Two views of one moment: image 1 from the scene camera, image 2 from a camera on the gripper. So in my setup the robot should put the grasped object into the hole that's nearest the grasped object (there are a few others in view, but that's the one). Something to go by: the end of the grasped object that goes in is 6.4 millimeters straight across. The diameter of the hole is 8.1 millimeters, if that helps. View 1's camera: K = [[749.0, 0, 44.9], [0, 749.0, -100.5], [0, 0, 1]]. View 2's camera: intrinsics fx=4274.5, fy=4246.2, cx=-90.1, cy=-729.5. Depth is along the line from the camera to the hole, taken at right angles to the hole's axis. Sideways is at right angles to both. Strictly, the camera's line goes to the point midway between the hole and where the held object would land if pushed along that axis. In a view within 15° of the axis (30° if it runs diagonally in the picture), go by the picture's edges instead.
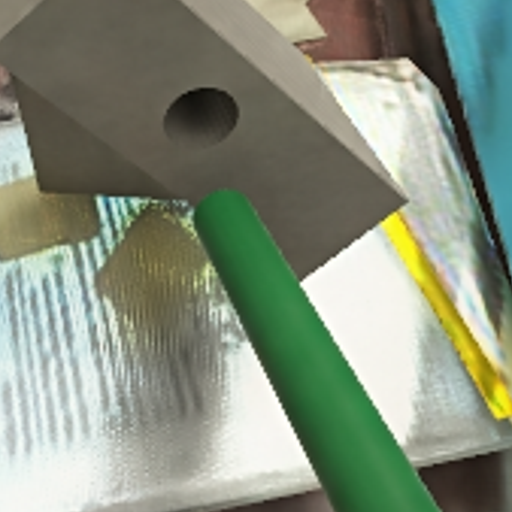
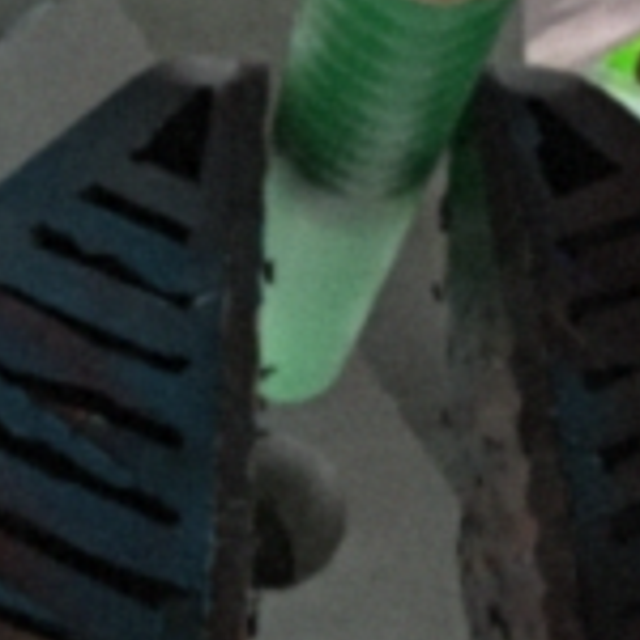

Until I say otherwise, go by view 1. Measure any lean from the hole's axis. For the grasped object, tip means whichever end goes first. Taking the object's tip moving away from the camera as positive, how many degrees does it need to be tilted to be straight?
-2°
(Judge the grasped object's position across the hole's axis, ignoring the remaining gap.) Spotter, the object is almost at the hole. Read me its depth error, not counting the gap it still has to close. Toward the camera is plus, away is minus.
-7.7 mm
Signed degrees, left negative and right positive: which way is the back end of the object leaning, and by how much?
+5°
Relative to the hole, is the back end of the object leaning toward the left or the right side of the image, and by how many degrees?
Toward the right side, 5 degrees
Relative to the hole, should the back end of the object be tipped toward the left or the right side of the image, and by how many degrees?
Toward the left side, 5 degrees
